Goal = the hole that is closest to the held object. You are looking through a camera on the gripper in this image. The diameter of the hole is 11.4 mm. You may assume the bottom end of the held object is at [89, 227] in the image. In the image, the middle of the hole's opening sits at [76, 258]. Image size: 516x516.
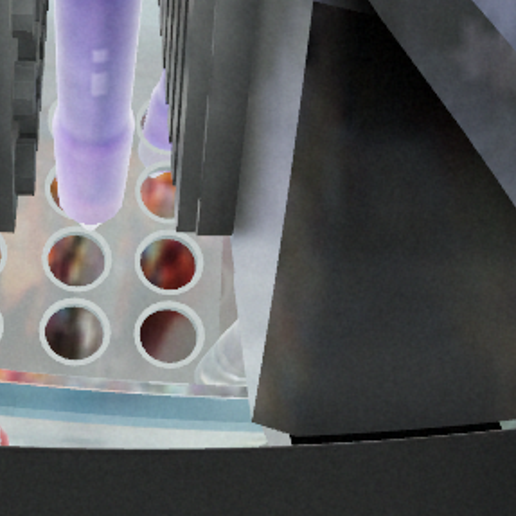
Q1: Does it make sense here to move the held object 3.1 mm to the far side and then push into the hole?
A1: Not yet. Swing the held object's tail end 4° right, pivoting on its bottom. Then make that move, and slide it straight in.
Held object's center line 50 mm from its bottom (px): [94, 104]
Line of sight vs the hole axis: 16°
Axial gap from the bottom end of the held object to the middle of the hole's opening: 32.4 mm
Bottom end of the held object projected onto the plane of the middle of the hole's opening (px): [76, 274]
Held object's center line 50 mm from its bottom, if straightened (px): [119, 119]
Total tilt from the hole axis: 4°
